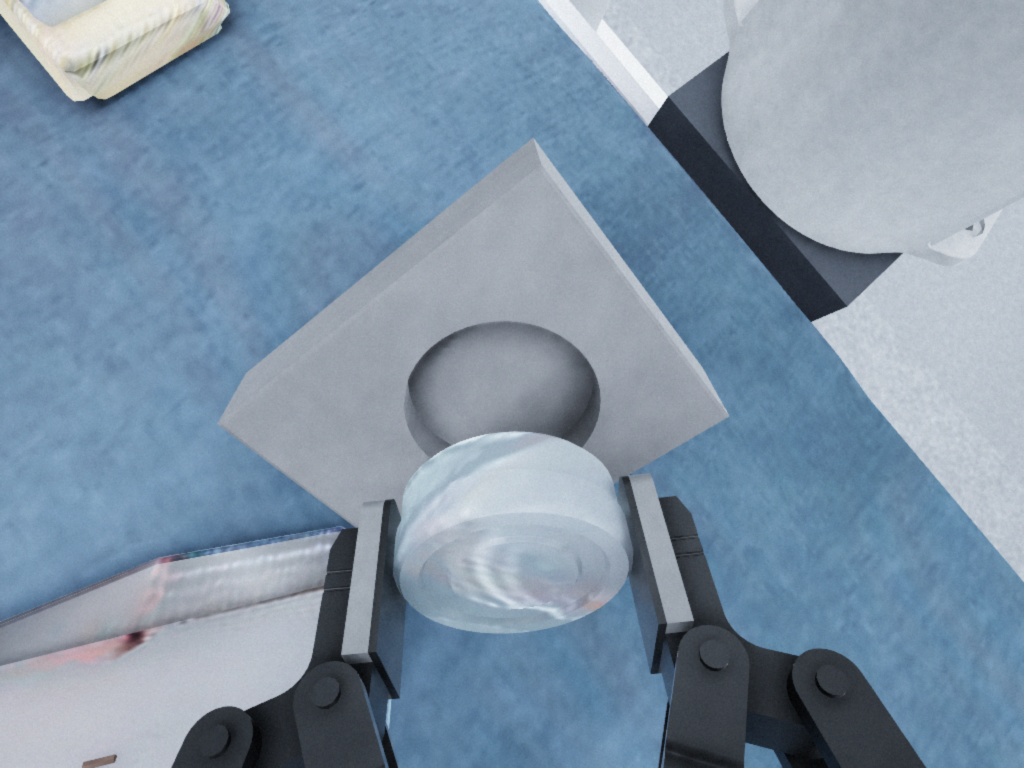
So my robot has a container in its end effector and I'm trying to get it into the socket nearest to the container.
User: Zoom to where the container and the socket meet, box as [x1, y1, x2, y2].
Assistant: [310, 290, 690, 670]
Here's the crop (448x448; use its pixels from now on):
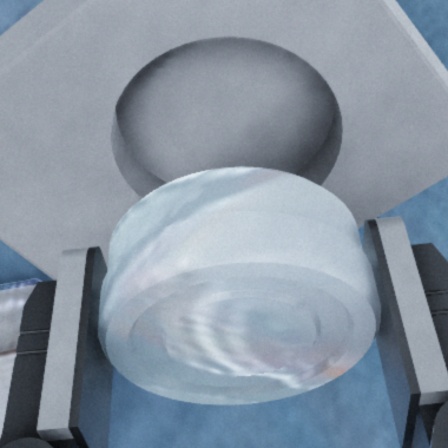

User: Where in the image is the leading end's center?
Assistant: (234, 245)

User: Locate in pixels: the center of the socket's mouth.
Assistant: (227, 139)

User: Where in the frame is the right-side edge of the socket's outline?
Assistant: (342, 133)

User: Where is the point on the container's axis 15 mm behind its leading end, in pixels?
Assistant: (239, 309)

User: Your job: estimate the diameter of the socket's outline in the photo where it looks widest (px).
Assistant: 232 px

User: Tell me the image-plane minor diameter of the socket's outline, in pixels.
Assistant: 189 px

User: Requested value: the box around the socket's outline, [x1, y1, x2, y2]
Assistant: [110, 36, 341, 227]

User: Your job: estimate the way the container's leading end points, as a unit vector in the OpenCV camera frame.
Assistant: [-0.07, -0.68, 0.73]

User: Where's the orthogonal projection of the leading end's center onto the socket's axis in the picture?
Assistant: (232, 244)

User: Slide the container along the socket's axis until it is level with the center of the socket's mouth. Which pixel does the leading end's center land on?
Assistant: (228, 141)

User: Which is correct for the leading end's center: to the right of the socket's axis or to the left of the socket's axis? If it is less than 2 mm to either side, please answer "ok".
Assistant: ok

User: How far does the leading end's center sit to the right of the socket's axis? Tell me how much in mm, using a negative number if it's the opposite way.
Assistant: 0.3

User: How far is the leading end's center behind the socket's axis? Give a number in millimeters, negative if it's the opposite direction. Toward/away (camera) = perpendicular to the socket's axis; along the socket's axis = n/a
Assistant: 0.5

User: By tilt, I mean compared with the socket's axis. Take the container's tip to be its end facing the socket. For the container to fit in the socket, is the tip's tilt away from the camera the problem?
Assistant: No

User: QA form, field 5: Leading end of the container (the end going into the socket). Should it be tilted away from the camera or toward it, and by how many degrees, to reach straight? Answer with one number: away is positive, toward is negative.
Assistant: 10°
